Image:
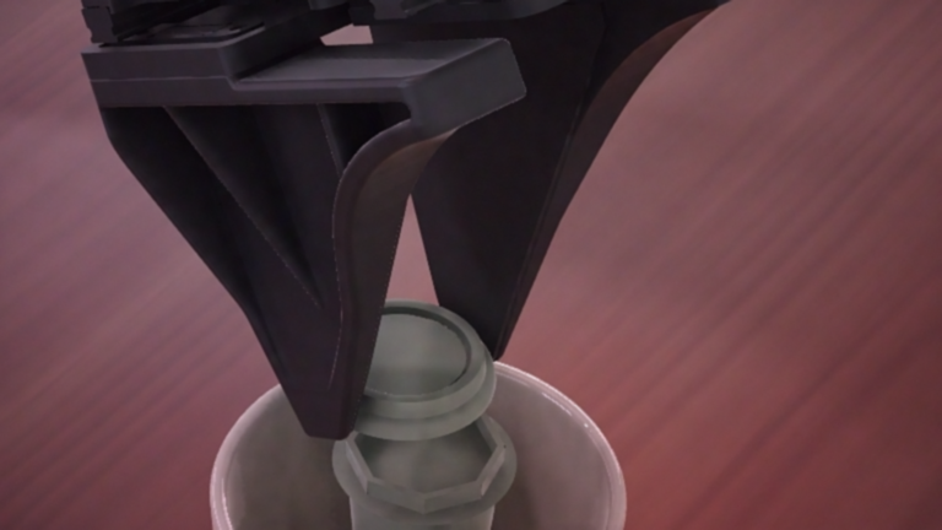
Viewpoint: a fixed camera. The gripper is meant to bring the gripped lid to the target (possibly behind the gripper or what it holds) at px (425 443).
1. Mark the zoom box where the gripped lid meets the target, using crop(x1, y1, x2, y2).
crop(280, 210, 600, 530)
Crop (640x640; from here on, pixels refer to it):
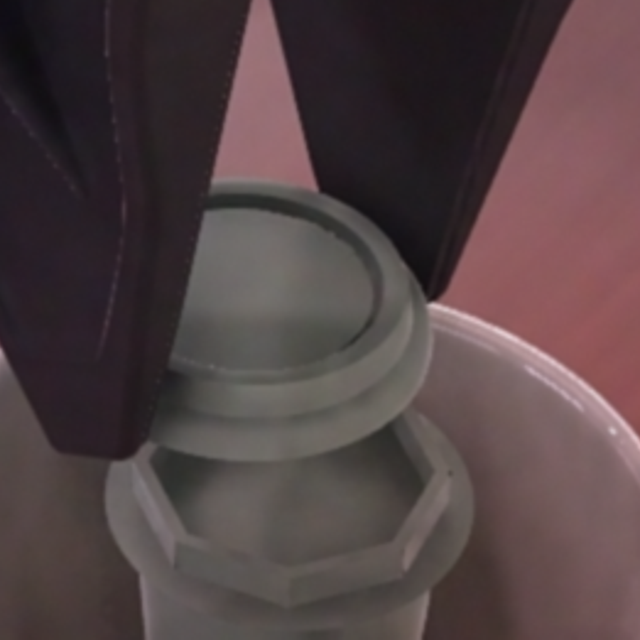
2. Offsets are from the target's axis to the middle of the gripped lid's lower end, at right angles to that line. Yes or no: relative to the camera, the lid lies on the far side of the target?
Yes
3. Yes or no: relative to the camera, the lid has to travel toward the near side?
Yes
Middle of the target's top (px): (290, 466)
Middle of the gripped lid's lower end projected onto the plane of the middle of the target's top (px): (237, 450)
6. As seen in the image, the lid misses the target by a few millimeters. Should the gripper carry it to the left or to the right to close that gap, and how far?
To the right, 5.2 mm
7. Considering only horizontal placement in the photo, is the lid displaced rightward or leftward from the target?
It's displaced leftward.
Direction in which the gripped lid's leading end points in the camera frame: [-0.07, 0.78, 0.62]
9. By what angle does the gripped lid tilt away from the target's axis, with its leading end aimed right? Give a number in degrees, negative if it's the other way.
-1.5
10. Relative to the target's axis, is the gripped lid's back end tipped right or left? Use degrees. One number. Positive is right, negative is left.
1.5
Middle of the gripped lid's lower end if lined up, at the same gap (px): (296, 353)
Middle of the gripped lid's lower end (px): (242, 337)
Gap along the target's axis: 14.8 mm
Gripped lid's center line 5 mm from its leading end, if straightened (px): (243, 298)
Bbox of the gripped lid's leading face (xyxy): [52, 216, 430, 462]
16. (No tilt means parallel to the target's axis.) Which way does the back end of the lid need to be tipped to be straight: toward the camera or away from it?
The back end needs to be tipped toward the camera.
